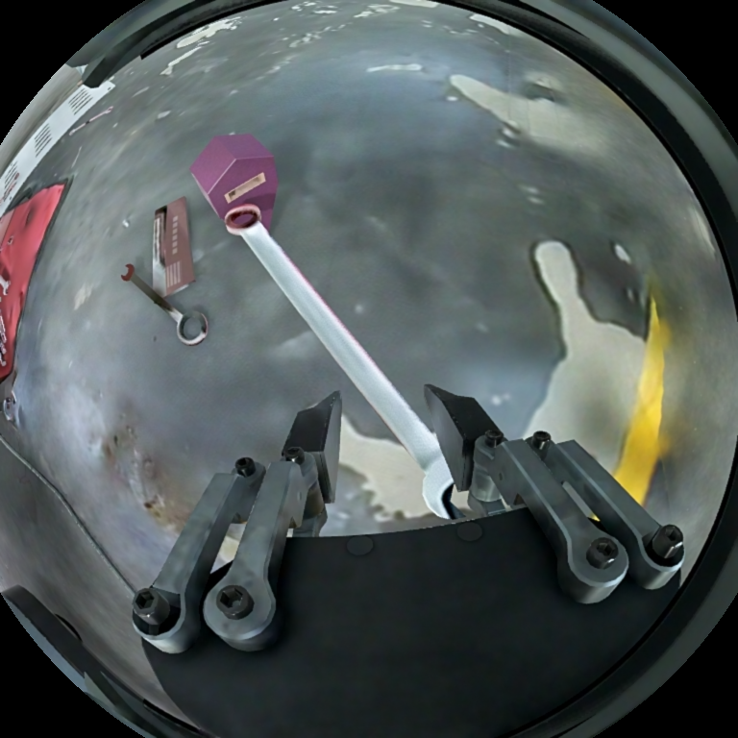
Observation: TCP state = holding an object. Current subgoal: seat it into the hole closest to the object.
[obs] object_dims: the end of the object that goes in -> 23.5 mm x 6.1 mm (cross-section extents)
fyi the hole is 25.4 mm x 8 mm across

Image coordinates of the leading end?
[236, 210]
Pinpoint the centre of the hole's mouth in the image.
[245, 187]
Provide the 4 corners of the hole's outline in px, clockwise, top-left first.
[227, 193], [260, 174], [262, 182], [230, 200]
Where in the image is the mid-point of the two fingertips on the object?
[382, 393]
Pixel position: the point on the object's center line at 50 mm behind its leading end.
[270, 253]
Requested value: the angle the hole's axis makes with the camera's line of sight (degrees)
47.3°
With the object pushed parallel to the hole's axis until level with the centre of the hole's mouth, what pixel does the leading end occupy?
[228, 200]
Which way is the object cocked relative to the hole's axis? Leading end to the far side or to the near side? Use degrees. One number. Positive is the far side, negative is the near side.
+9.0
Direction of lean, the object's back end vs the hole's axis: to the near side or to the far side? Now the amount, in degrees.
near side, 9.0°
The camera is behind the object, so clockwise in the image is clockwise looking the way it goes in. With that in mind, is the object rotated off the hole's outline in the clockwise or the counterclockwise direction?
It's rotated off in the clockwise direction.
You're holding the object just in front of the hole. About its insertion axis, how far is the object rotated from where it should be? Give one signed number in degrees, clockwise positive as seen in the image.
+6.5°
